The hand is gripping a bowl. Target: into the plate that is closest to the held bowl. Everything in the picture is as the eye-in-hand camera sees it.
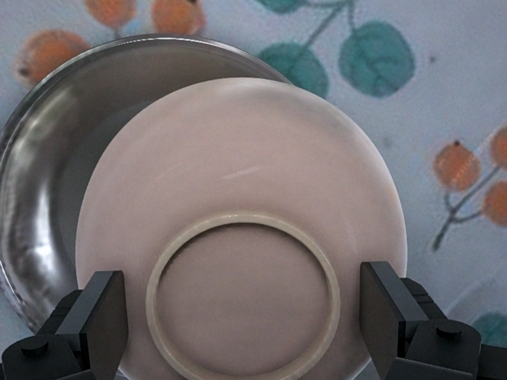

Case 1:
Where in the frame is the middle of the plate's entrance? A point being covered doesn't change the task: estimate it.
(171, 219)
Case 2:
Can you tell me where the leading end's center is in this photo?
(242, 239)
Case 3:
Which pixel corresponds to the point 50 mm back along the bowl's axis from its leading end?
(243, 294)
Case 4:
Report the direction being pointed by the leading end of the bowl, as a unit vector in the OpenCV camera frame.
[-0.03, -0.22, 0.97]
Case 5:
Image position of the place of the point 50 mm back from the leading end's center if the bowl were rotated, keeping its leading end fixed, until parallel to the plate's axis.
(253, 279)
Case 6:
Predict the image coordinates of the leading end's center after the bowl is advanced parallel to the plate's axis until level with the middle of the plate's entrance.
(240, 232)
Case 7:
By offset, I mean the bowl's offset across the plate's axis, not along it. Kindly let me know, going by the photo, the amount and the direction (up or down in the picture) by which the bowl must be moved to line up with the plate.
Up, 5.5 mm
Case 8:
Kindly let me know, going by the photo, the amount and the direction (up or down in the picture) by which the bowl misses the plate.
Down, 5.5 mm
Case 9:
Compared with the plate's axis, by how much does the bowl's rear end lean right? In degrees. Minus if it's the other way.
-3
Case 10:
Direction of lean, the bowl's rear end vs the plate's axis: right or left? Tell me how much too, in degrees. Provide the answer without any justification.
left, 3°
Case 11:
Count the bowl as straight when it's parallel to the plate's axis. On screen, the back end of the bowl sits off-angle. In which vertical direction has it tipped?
Down
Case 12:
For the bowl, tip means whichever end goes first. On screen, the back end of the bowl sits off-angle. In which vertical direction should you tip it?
Up
